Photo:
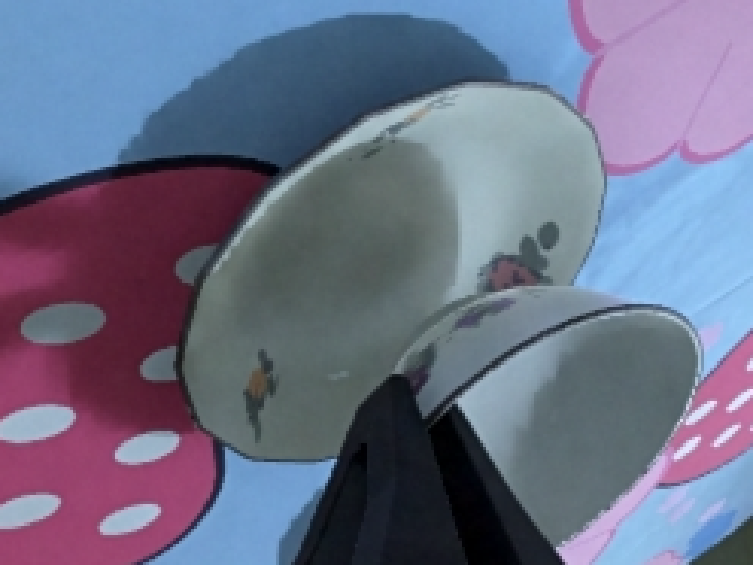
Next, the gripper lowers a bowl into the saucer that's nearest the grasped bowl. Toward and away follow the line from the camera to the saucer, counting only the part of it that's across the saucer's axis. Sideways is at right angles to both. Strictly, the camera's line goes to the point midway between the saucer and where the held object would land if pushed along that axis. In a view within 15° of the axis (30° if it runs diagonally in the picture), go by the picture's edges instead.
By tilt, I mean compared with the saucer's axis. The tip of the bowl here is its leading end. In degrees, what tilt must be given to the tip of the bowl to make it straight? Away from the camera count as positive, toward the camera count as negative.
-5.1°
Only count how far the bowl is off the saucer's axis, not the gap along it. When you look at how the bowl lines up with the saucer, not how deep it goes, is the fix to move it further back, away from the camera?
No
